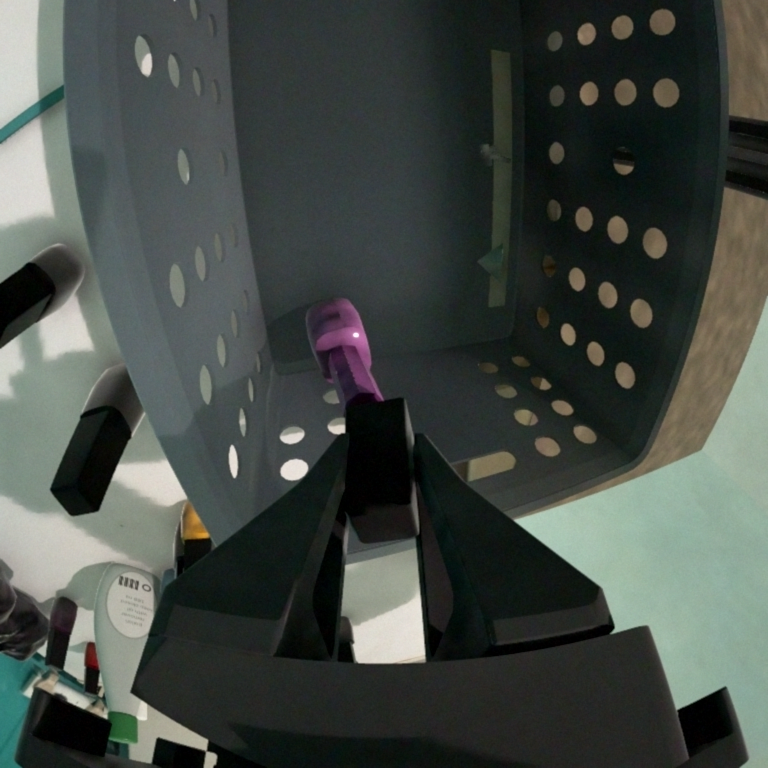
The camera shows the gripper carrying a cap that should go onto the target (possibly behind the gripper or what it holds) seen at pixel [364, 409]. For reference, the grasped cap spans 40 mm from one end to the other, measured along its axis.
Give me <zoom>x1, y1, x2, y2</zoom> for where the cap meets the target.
<zoom>330, 340, 540, 550</zoom>
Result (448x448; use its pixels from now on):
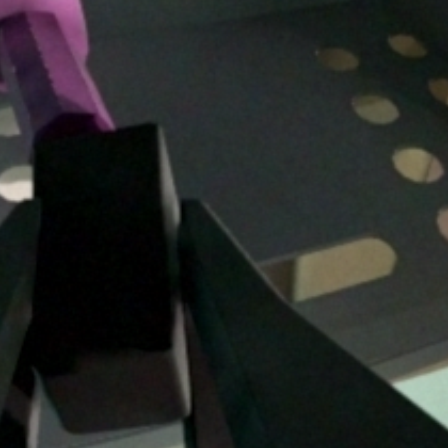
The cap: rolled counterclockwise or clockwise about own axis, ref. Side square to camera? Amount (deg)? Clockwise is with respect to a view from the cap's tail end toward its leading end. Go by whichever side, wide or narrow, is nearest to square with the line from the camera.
11 deg counterclockwise
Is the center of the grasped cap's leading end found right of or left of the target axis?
right
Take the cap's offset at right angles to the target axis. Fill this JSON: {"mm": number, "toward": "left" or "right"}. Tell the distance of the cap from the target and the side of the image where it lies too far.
{"mm": 3, "toward": "right"}
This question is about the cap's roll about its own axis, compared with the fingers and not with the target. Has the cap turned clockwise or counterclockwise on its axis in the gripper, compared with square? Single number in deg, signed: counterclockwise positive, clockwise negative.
12
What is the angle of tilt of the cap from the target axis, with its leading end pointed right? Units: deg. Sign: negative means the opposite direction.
14
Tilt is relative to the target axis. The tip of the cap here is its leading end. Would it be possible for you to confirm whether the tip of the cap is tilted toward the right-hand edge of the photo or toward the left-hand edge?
It is tilted toward the right-hand edge.
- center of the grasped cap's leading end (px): (107, 182)
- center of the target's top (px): (73, 149)
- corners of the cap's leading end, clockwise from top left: (29, 143), (159, 120), (180, 217), (60, 236)
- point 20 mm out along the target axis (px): (104, 227)
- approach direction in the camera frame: [-0.26, -0.51, 0.82]
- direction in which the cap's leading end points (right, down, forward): [-0.02, -0.56, 0.83]
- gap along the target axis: 10 mm
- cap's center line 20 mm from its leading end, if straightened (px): (144, 270)
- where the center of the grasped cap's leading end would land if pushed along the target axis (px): (92, 144)
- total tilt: 14 deg
